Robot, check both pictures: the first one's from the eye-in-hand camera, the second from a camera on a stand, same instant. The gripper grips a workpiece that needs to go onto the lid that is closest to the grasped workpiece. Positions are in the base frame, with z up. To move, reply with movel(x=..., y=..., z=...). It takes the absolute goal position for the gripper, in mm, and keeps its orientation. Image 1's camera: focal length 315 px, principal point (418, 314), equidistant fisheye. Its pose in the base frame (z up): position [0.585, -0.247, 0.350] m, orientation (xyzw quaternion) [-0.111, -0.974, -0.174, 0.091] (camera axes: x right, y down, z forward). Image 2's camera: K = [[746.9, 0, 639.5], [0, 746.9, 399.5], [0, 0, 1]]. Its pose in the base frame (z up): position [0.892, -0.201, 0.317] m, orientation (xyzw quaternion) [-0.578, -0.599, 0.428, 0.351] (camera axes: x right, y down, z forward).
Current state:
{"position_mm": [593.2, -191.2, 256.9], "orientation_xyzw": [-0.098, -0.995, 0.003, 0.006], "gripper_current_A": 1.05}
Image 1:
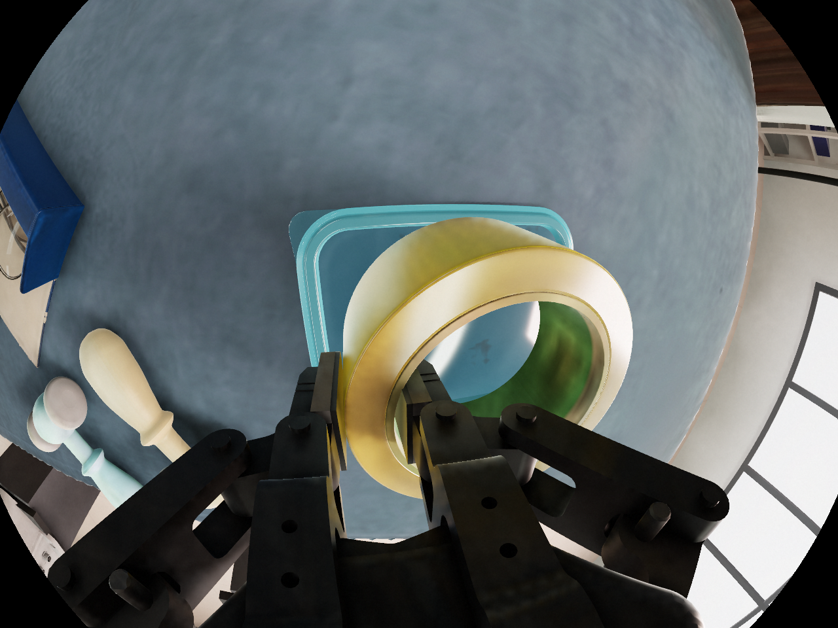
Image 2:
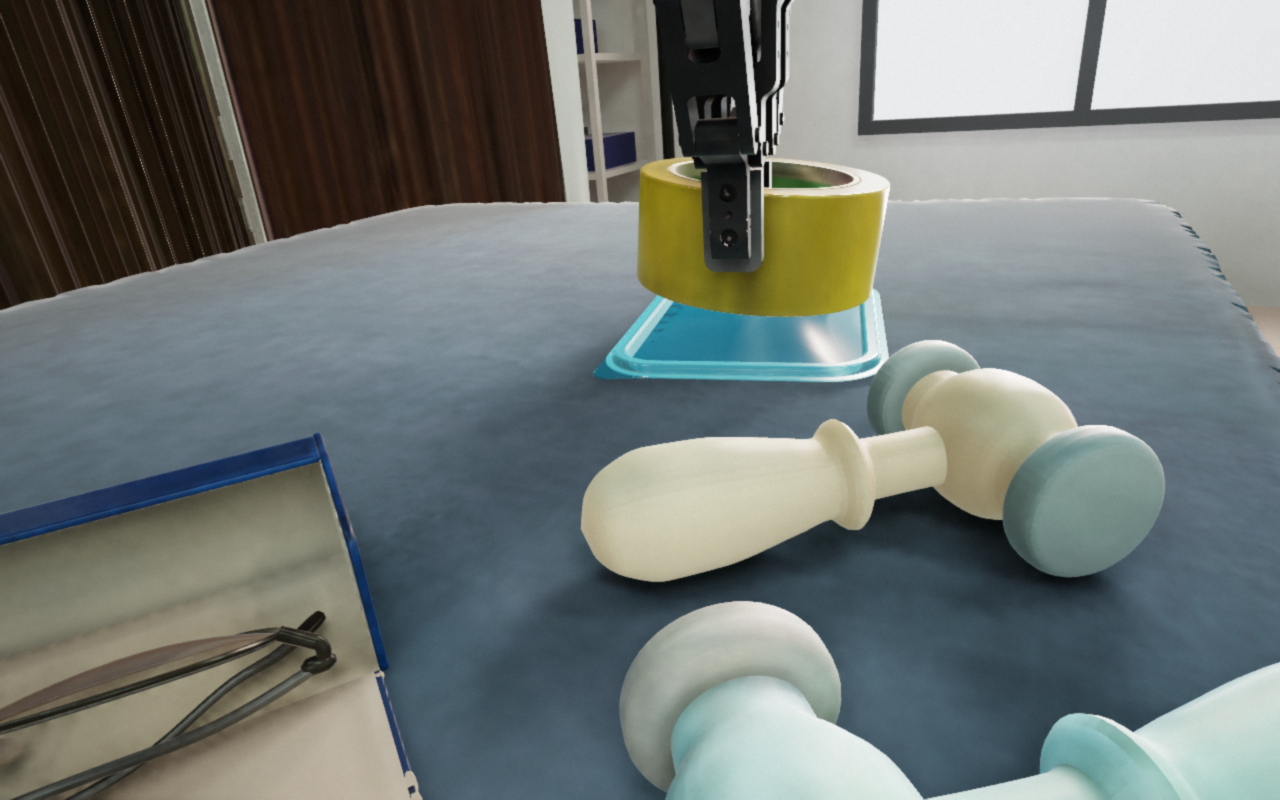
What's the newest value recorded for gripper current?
1.05 A

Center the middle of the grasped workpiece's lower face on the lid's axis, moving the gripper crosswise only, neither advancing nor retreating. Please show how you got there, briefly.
Now at [593.2, -191.2, 256.9]
Move by [-1.2, 0.7, 0.0]
x: 593.2 - 1.2 = 592.0
y: -191.2 + 0.7 = -190.5
z: 256.9 + 0.0 = 256.9
So: movel(x=592.0, y=-190.5, z=256.9)

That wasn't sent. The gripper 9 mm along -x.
movel(x=584.2, y=-191.2, z=256.9)
